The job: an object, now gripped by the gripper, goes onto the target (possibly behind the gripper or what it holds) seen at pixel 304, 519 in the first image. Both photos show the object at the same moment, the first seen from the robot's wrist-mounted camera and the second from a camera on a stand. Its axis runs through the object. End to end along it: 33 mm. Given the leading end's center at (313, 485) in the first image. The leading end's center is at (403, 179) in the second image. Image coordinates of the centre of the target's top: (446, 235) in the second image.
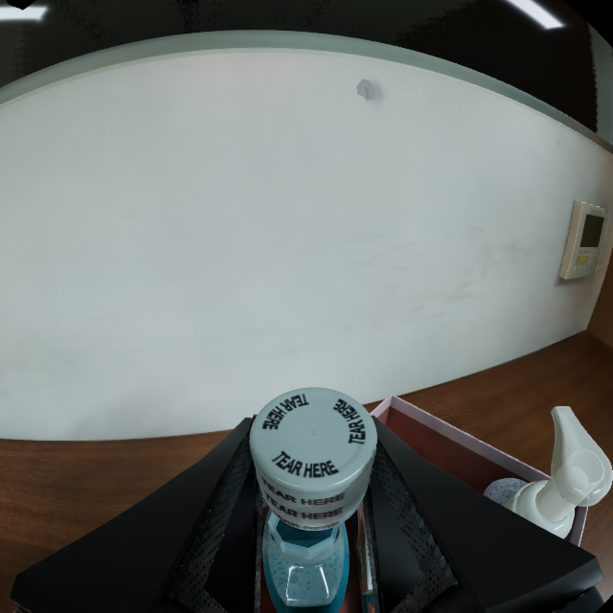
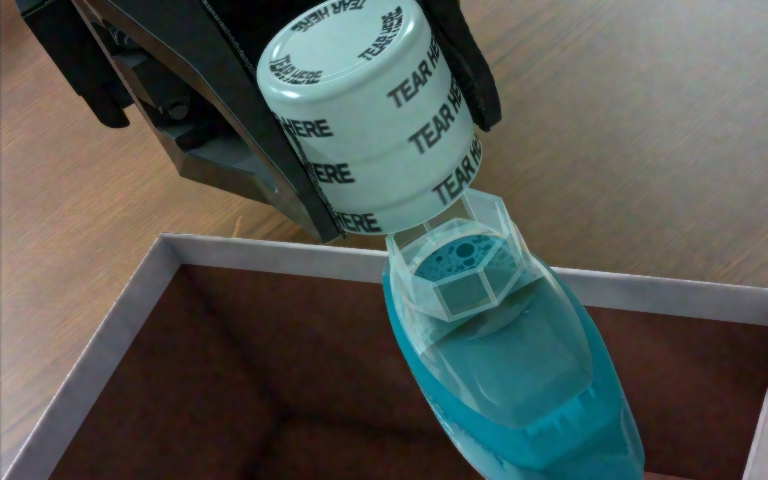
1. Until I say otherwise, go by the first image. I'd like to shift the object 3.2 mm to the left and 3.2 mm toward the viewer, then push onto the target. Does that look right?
Not yet. Tilt the object's rear end 5.8° away from the viewer, pivoting on its leading end. Then make that move, and guide it straight on.
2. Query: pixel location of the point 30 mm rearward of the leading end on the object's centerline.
(313, 437)
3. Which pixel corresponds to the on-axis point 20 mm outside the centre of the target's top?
(303, 495)
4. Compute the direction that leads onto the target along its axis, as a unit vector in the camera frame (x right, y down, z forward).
[0.01, 0.89, 0.46]
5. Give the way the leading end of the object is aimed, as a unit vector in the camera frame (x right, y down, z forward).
[0.02, 0.84, 0.55]
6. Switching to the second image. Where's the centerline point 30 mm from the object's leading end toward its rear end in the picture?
(341, 50)
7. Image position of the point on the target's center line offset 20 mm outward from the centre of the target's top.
(413, 165)
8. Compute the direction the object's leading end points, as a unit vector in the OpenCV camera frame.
[0.36, 0.71, 0.60]
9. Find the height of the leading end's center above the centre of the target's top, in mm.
21.1 mm
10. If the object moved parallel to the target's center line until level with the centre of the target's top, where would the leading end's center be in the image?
(438, 252)
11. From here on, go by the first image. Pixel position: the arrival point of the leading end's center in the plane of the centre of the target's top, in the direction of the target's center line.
(313, 511)
